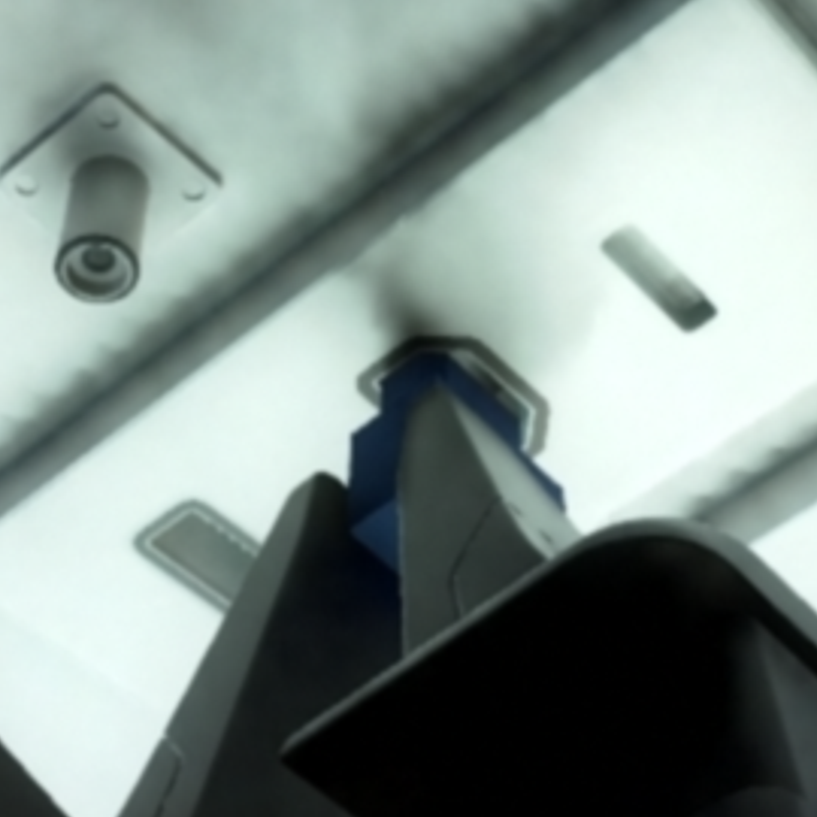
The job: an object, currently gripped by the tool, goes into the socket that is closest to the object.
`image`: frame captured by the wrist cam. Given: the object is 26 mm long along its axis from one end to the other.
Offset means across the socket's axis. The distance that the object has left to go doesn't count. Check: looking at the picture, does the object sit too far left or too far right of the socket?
Too far left

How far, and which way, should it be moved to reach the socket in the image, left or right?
0.8 mm right

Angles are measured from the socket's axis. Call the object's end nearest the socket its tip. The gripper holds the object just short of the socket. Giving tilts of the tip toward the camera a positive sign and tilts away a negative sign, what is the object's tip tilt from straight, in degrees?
-4°

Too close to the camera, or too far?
Too close.

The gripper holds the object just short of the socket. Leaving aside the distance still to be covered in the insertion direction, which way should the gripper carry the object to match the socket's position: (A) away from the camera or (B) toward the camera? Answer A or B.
A

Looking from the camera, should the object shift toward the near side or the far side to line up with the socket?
Far side
